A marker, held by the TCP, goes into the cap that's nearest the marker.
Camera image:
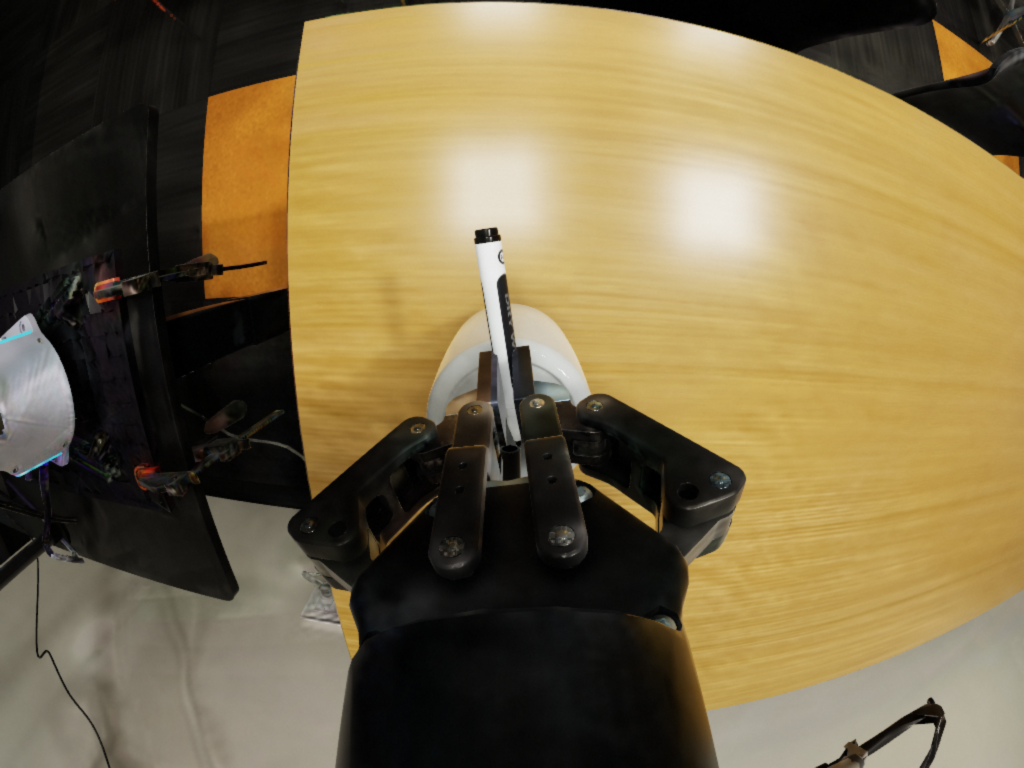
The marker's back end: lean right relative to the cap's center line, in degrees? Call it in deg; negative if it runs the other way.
-7
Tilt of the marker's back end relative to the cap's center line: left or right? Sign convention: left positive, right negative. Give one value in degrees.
7
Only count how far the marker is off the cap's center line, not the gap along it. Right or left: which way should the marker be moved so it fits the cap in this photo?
left
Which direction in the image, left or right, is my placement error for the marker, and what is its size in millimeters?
Right, 4.3 mm
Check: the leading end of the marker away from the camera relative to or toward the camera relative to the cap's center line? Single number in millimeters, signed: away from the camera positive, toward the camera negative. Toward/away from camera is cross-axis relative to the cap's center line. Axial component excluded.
-7.4
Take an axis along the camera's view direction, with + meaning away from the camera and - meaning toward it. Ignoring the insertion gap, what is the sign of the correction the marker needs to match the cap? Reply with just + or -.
+
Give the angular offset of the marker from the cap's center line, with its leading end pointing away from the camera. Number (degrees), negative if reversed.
5
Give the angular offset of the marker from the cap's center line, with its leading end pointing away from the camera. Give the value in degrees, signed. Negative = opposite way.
5
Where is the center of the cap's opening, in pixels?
(509,448)
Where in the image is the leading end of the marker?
(519,447)
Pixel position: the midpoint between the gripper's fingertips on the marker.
(508,369)
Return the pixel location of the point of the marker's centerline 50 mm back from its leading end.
(502,339)
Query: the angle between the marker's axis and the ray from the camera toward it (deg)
62 degrees
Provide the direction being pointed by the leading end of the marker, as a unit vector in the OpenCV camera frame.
[0.14, 0.93, 0.35]
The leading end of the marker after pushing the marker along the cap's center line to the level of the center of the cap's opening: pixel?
(519,455)
